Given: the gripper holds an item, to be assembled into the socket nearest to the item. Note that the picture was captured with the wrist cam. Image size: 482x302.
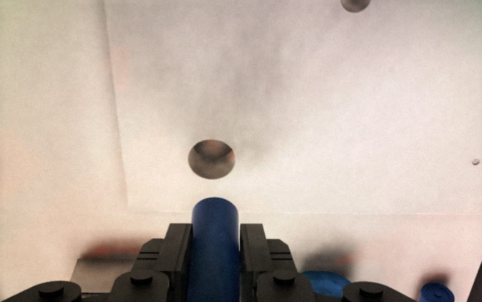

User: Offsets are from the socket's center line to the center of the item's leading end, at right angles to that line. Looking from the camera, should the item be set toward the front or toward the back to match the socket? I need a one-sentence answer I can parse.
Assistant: It should be set toward the front.
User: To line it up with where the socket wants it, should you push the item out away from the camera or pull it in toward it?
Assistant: Pull in
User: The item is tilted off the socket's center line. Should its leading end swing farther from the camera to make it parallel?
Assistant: yes
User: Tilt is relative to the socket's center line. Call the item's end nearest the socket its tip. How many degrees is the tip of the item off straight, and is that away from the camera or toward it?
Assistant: 3.3°, toward the camera
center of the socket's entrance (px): [211, 159]
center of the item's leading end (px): [215, 214]
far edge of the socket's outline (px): [210, 179]
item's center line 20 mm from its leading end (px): [213, 258]
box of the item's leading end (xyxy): [192, 196, 238, 230]
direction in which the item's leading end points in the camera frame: [-0.01, -0.58, 0.82]
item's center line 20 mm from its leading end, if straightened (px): [213, 255]
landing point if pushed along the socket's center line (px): [216, 184]
